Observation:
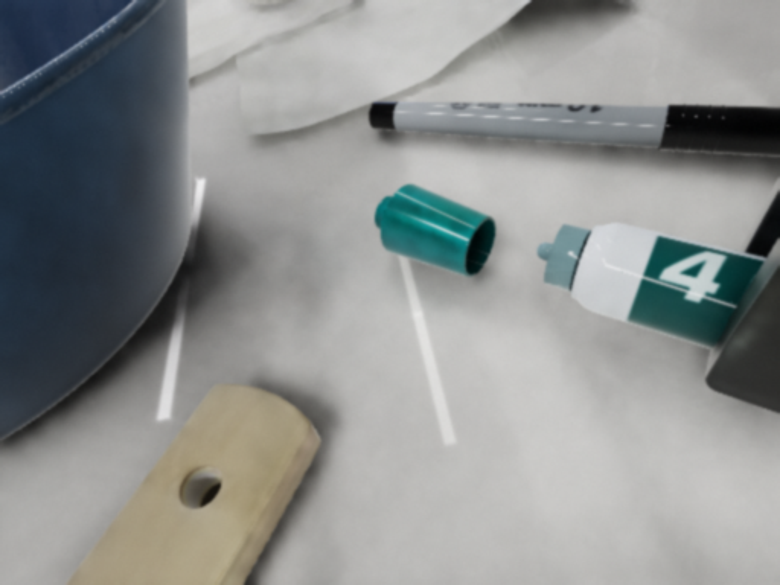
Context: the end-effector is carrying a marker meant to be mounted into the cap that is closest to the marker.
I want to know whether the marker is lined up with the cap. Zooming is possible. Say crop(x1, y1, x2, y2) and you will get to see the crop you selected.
crop(390, 30, 780, 420)
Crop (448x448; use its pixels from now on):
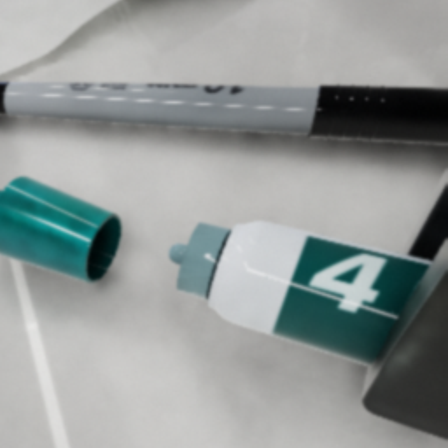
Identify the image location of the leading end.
x=168, y=251
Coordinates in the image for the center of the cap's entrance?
x=104, y=249
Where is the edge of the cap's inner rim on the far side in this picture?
x=115, y=252
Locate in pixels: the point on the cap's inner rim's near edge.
x=91, y=245
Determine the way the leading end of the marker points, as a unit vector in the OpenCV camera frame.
[-0.85, -0.31, 0.43]
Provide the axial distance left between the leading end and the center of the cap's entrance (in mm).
14.0 mm
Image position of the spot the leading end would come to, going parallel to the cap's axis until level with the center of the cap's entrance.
x=99, y=227
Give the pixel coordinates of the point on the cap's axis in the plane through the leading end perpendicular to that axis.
x=169, y=273
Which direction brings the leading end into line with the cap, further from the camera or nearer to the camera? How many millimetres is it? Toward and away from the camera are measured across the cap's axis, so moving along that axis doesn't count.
Further, 5.9 mm
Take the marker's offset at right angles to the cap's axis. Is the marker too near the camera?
Yes
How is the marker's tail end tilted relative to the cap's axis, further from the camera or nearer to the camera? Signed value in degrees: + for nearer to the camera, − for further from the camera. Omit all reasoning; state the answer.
-5
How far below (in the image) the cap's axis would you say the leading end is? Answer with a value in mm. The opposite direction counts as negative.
-3.7
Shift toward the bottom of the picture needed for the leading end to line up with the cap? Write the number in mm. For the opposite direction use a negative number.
3.7
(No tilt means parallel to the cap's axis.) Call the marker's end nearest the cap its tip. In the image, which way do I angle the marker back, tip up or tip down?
Tip up
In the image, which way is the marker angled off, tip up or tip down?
Tip down
